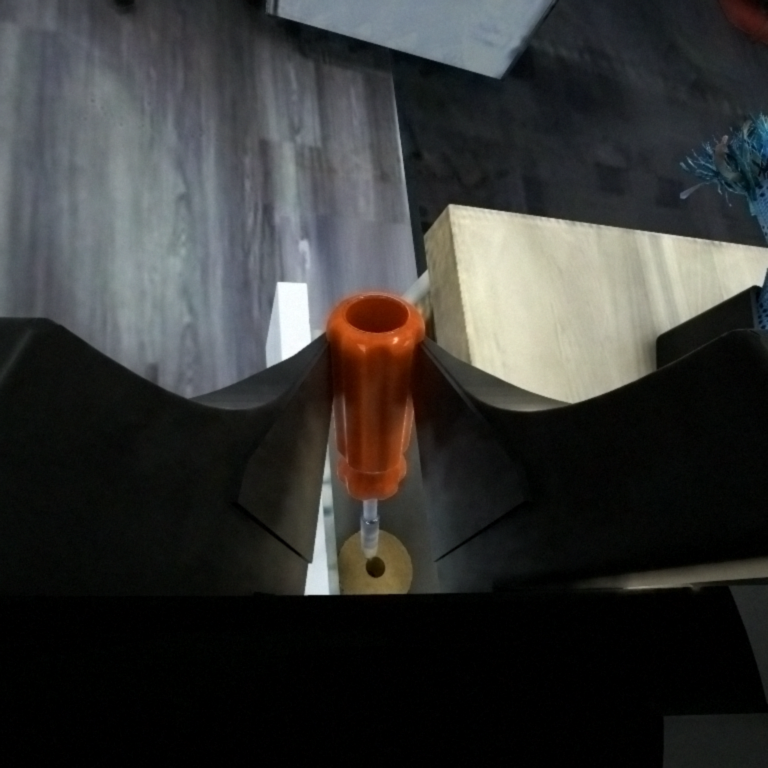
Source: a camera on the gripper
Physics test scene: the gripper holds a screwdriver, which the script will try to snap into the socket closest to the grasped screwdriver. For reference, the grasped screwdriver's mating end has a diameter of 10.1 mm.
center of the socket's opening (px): (375, 567)
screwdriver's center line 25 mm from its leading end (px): (369, 542)
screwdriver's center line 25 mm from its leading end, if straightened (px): (378, 542)

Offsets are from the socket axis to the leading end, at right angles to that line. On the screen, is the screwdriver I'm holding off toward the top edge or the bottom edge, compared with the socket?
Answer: bottom

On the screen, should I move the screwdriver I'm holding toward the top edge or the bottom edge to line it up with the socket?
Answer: top
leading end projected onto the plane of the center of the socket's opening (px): (360, 572)

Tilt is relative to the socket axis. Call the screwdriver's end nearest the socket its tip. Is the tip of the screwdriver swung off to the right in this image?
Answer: Yes.

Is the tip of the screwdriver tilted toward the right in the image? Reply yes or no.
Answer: yes
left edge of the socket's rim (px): (365, 566)
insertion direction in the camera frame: [-0.24, 0.68, 0.69]
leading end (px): (368, 558)
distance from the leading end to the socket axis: 11 mm
